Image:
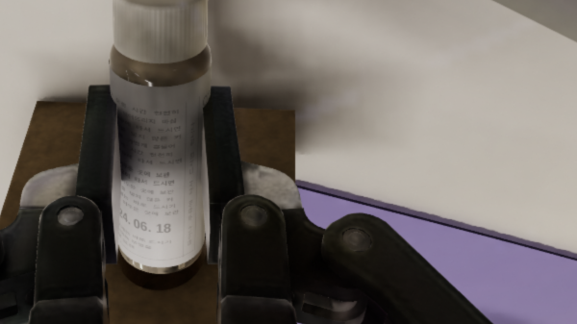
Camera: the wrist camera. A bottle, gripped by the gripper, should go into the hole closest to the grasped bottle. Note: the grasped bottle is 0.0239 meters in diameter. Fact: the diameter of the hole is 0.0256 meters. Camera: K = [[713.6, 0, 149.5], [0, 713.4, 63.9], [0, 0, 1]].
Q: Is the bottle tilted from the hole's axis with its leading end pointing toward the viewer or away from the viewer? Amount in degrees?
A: Toward, 14 deg

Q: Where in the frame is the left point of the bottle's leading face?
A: (118, 248)

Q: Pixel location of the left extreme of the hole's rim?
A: (116, 256)

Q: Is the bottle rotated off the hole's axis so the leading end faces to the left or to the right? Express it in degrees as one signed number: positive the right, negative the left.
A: -7

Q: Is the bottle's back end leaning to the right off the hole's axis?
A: Yes

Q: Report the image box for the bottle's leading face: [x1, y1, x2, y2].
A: [118, 215, 203, 277]

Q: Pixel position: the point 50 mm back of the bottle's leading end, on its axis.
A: (160, 92)

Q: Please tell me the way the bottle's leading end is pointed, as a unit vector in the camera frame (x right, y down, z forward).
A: [0.01, 0.86, 0.51]

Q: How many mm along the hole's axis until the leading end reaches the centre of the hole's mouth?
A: 5.0 mm

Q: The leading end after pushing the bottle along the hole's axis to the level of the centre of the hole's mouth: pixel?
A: (162, 253)

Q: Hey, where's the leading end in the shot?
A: (160, 244)

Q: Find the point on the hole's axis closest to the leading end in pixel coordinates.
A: (159, 238)

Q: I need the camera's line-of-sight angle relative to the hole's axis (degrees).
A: 30 deg

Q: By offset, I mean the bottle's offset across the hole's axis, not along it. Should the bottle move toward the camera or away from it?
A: away
